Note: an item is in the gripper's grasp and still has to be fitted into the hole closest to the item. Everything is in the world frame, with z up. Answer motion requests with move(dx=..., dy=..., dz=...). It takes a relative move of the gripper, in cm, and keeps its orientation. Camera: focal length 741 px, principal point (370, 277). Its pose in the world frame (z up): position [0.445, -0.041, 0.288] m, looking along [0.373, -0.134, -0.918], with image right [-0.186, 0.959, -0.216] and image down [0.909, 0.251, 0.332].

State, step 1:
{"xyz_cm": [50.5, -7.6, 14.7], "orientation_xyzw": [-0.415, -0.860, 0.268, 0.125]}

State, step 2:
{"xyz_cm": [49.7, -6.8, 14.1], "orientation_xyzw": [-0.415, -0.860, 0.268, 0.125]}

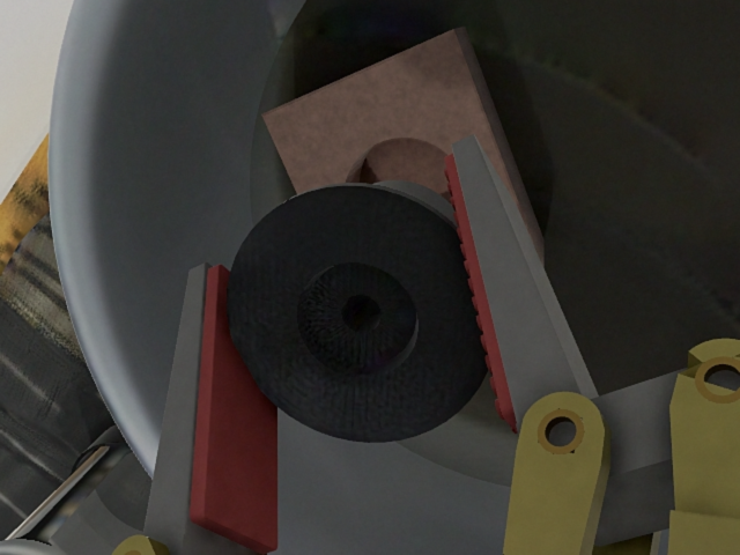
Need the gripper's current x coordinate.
49.7
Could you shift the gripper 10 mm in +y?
move(dx=0.0, dy=1.0, dz=0.0)
